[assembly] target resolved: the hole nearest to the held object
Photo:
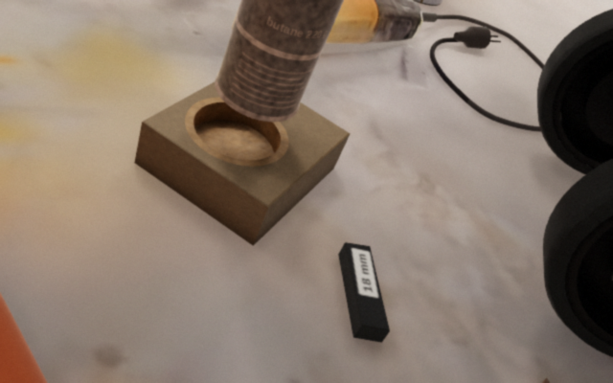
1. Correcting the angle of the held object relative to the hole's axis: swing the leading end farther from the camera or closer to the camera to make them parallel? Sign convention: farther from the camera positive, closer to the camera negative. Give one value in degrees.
0

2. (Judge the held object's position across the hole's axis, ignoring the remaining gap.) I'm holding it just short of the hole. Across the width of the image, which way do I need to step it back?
To the left.

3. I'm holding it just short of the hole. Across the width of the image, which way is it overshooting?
To the right.

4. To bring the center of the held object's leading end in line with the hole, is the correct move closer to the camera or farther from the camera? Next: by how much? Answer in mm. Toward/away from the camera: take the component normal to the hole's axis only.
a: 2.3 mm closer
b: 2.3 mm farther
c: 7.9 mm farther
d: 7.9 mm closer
a

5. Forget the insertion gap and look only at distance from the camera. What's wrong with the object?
Too far from the camera.

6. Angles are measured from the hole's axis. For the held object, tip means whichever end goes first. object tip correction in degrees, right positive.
2

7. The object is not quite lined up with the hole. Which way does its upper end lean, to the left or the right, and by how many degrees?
To the right, 2°

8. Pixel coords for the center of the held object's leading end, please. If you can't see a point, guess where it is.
(257, 94)

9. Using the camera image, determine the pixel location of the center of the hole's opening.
(238, 129)

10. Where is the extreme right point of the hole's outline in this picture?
(280, 143)

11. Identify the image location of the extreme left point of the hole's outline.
(194, 115)

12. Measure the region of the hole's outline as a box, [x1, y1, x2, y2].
[193, 102, 280, 159]

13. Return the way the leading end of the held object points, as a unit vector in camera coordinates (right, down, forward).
[-0.35, 0.70, 0.63]

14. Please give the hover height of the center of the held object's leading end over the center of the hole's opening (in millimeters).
35.5 mm

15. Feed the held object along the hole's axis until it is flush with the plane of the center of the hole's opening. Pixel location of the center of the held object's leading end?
(245, 130)

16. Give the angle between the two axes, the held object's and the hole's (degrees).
2 degrees
